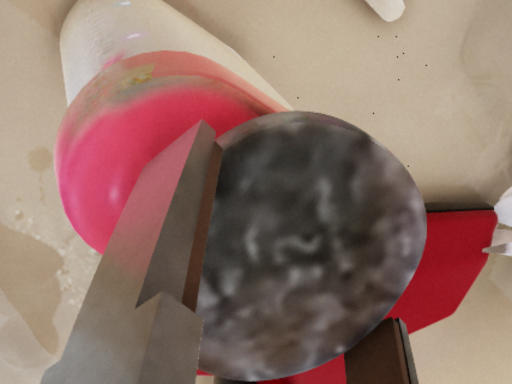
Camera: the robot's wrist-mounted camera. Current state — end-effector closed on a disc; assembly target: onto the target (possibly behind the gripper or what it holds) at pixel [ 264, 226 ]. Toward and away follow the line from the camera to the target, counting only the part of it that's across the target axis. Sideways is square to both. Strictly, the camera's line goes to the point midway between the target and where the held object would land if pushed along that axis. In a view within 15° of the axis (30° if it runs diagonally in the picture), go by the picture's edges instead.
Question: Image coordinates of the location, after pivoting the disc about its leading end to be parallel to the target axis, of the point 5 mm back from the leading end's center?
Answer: (293,267)

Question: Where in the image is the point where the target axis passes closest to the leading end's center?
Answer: (282,254)

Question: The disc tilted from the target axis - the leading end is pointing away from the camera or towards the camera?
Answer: away

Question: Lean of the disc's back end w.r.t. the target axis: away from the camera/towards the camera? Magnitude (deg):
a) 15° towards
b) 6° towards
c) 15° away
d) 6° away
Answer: a

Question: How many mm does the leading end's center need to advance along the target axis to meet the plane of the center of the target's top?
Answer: 10.9 mm

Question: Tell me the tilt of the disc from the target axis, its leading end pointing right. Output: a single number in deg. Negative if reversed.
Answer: 2

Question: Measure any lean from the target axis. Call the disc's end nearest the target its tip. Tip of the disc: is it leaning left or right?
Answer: Right.

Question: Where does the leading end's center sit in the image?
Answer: (283,253)

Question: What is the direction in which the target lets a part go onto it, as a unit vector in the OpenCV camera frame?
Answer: [-0.44, -0.64, 0.63]

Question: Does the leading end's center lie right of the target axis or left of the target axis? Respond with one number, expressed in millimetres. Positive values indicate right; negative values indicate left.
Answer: 0.4

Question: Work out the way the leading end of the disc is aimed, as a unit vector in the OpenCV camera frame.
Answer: [-0.31, -0.51, 0.80]

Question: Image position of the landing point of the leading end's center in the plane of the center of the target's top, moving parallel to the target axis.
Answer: (265,225)

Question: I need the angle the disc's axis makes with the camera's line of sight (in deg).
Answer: 33°
